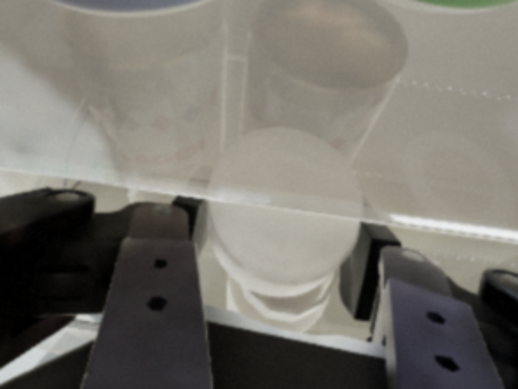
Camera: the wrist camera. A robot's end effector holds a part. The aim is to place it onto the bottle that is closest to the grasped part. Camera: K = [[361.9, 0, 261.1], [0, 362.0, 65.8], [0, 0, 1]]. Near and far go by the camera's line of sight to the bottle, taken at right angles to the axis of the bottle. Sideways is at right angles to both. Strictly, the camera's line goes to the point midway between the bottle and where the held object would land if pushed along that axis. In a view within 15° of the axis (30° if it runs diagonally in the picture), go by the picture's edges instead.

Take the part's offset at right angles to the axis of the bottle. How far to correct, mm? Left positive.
-8.4 mm
